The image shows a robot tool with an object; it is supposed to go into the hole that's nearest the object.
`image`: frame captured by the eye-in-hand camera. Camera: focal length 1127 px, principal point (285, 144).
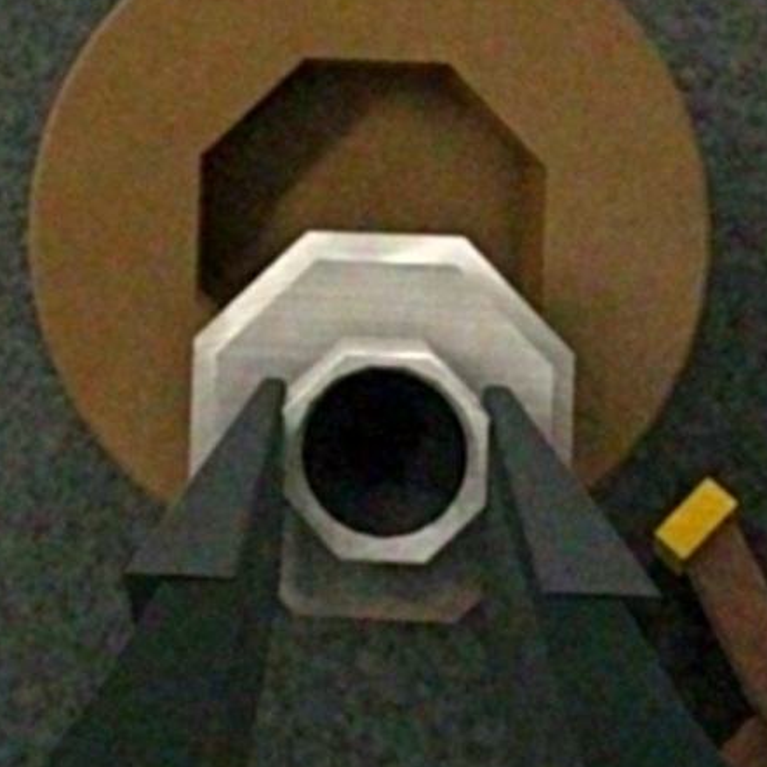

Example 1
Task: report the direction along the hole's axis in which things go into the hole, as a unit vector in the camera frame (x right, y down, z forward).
[-0.01, 0.01, 1.00]
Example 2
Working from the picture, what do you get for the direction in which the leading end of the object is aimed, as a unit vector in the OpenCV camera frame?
[0.05, 0.05, 1.00]
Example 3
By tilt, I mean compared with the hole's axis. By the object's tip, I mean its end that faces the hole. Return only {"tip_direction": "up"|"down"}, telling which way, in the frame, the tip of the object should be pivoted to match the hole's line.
{"tip_direction": "up"}
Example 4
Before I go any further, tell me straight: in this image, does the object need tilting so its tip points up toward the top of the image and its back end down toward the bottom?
Yes
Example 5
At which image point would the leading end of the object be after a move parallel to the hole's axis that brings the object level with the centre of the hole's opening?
(365, 383)
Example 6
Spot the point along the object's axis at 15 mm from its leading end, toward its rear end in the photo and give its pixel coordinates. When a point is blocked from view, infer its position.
(382, 441)
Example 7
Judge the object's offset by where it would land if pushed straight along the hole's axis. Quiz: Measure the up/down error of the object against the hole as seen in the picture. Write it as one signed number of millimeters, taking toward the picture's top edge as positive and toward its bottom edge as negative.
-22 mm
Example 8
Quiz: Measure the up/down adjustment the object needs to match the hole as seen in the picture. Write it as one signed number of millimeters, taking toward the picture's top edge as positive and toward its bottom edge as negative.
+22 mm
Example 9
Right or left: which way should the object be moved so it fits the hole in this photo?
right
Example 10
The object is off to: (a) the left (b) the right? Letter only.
a
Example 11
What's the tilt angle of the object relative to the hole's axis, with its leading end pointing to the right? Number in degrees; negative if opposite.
4
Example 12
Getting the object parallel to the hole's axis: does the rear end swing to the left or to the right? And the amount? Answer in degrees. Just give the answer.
4° right
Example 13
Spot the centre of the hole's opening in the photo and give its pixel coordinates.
(370, 233)
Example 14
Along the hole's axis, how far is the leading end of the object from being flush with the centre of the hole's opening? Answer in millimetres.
Can't tell exactly from nearly end-on: about 14 to 32 mm. A side view would help.
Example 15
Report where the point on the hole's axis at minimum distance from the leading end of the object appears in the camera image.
(385, 244)
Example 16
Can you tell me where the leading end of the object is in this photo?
(378, 416)
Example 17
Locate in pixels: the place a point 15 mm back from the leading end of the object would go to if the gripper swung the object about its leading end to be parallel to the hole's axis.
(391, 446)
